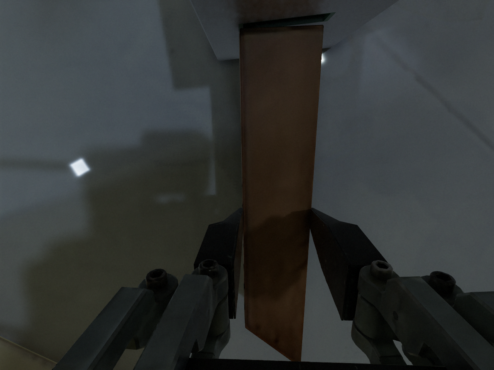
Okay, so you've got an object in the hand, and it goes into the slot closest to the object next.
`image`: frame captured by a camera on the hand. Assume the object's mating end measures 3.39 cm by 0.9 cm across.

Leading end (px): [280, 27]
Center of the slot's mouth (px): [285, 22]
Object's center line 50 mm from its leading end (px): [277, 148]
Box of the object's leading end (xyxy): [239, 24, 324, 30]
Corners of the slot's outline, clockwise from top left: [243, 23], [331, 13], [323, 21], [243, 31]
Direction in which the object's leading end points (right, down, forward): [-0.02, -0.95, -0.30]
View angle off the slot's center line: 75 deg
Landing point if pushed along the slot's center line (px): [279, 22]
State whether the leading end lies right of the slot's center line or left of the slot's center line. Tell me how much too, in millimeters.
Left, 2.0 mm
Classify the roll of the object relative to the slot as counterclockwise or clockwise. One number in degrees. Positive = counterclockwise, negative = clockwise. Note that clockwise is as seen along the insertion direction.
-3
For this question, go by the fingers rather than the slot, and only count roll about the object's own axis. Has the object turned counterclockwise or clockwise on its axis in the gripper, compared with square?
Clockwise
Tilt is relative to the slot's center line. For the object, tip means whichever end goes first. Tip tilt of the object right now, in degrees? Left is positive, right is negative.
-6°
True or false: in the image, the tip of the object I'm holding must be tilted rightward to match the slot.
False
